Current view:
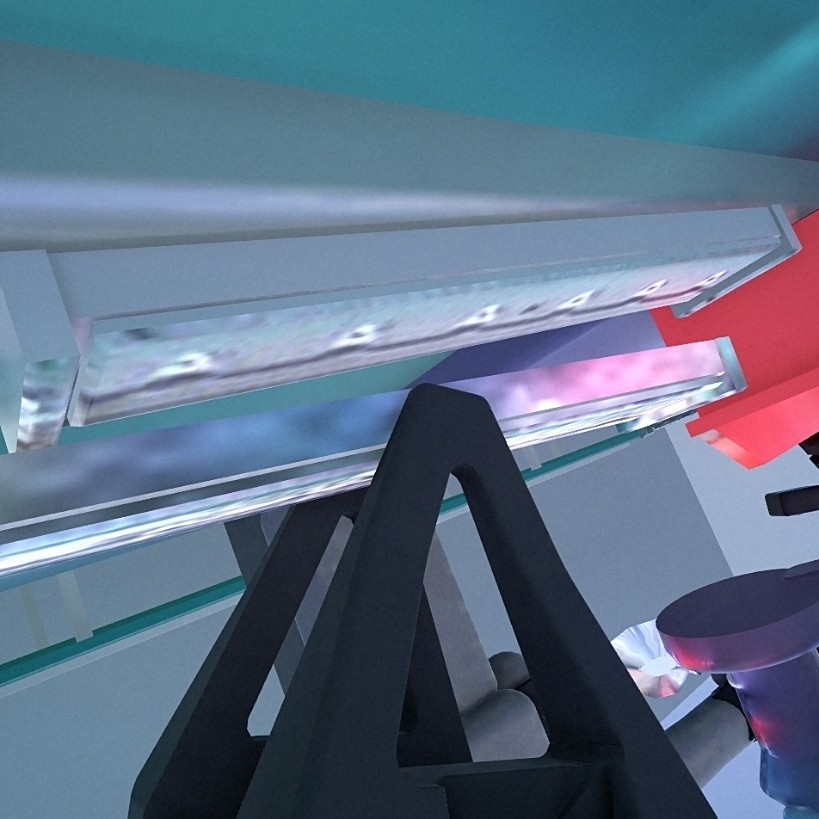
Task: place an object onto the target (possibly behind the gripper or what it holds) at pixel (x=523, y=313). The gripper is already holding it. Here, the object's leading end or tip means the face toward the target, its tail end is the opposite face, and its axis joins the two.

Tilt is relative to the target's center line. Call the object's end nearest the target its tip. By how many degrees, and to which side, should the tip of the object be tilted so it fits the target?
5° to the left

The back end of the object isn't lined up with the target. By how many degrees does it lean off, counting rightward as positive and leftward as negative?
-5°

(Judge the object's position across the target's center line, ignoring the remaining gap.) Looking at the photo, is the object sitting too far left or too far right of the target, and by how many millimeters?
Too far left, 34.4 mm

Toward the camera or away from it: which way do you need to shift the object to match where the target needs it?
Away

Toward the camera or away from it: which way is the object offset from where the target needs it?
Toward
